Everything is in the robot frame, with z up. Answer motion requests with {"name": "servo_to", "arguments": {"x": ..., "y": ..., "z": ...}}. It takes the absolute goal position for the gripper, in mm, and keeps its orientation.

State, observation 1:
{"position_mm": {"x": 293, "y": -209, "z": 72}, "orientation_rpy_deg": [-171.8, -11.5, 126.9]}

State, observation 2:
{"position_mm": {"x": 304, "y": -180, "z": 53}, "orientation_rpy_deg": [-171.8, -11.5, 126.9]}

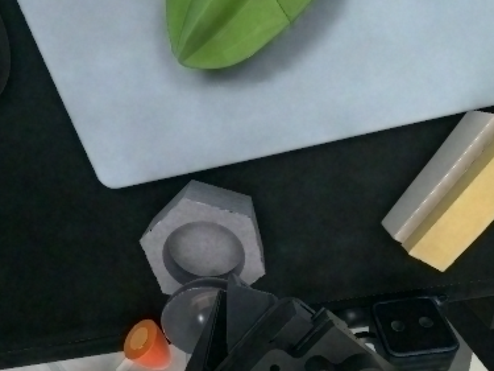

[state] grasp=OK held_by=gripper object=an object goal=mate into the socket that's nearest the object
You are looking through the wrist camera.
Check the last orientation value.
[-171.8, -11.5, 126.9]

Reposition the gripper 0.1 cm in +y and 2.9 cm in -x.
{"name": "servo_to", "arguments": {"x": 275, "y": -179, "z": 53}}

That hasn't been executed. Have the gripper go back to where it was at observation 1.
{"name": "servo_to", "arguments": {"x": 293, "y": -209, "z": 72}}
